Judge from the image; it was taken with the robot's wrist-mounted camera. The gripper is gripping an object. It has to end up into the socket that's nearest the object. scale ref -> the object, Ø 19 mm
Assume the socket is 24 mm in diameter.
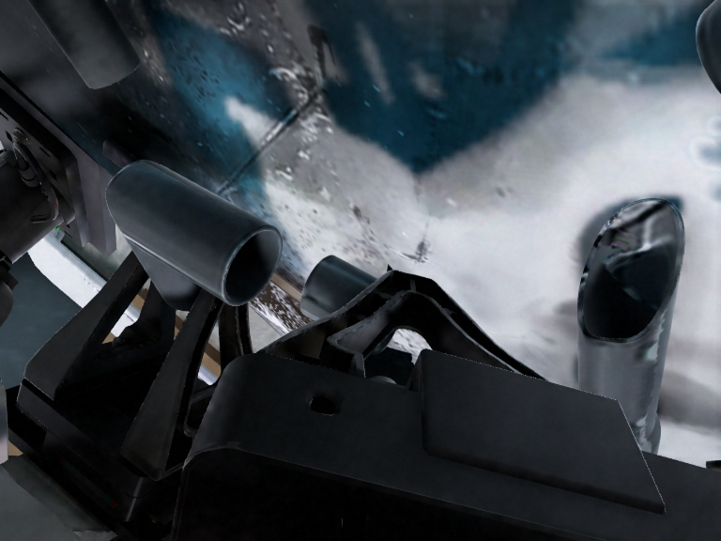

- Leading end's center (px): [317, 284]
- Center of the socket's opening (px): [254, 266]
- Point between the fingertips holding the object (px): [398, 319]
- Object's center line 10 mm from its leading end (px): [346, 299]
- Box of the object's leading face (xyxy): [297, 254, 337, 313]
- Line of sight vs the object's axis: 66°
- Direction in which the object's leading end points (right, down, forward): [-0.83, -0.44, 0.35]
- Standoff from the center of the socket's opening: 23.6 mm
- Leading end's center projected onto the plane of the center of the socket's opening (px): [255, 248]
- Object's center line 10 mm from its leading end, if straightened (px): [346, 300]
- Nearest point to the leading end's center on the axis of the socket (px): [314, 302]

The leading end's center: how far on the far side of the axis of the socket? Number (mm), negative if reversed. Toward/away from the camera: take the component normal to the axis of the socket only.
-4.9

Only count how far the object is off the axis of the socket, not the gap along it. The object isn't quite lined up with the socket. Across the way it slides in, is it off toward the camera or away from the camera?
toward
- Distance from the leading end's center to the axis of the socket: 7.1 mm
